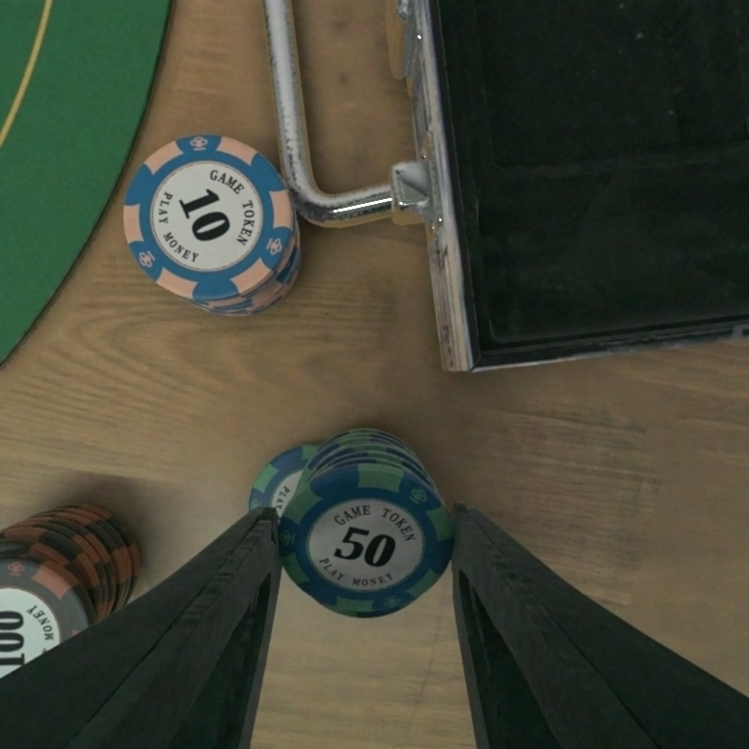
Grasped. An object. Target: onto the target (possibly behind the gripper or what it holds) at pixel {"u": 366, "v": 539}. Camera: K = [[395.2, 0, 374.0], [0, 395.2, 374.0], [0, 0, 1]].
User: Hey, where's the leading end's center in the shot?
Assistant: [366, 536]
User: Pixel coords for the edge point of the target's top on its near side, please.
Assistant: [365, 459]
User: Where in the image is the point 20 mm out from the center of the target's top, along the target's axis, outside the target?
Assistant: [366, 582]
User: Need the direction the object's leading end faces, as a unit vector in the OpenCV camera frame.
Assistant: [-0.02, -0.34, 0.94]
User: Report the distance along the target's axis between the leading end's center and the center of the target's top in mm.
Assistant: 7 mm
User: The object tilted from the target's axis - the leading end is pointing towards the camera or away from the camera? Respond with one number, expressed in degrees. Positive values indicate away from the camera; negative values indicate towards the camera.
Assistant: -20
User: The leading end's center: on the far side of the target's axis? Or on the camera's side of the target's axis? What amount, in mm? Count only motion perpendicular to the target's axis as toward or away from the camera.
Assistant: 4 mm to the camera's side
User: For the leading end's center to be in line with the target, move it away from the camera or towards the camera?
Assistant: away
